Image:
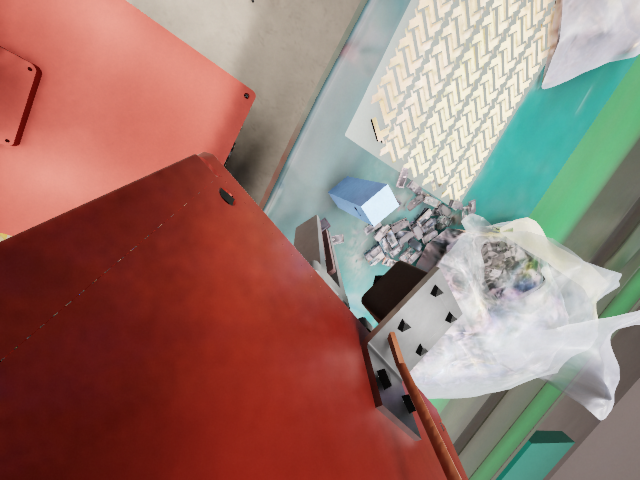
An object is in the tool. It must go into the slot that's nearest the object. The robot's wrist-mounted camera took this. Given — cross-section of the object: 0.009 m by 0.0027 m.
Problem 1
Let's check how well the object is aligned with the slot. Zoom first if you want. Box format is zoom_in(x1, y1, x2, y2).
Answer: zoom_in(280, 170, 380, 270)
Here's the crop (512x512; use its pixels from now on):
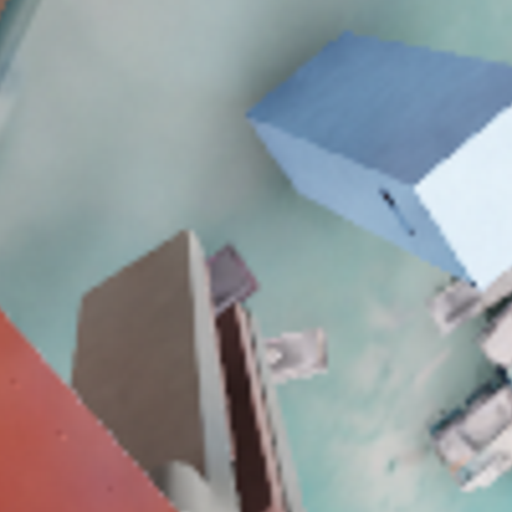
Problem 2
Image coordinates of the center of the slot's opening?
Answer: (396, 211)
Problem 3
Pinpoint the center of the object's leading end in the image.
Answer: (246, 264)
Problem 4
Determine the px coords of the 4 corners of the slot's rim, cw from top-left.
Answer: (375, 184), (385, 189), (417, 238), (406, 232)
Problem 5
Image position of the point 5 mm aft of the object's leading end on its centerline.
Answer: (221, 284)
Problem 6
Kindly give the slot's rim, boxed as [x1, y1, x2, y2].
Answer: [375, 184, 417, 238]
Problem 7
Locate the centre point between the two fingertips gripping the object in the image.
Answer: (170, 312)
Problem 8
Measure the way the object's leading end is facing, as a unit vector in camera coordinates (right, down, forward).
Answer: [0.78, -0.62, 0.00]
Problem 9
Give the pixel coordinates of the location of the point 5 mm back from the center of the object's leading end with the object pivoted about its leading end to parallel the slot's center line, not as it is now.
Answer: (221, 285)
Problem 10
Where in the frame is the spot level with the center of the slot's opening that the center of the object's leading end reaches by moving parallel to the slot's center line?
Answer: (363, 167)
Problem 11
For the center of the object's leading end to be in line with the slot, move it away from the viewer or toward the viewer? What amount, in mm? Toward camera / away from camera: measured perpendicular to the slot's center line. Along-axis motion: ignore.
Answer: Unclear from this view: probably between 2 mm toward and 13 mm away. I'd look again from closer, or from another side.
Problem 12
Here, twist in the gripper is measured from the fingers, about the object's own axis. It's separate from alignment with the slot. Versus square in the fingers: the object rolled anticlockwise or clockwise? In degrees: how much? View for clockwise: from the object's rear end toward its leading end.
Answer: Unclear from this view: somewhere between 33° clockwise and 9° anticlockwise. I'd look again from closer, or from another side.
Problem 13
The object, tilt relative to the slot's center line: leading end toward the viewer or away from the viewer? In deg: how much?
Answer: Toward, 1°
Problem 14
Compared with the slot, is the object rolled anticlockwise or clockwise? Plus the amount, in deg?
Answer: Unclear from this view: probably between 45° clockwise and 4° clockwise. I'd look again from closer, or from another side.
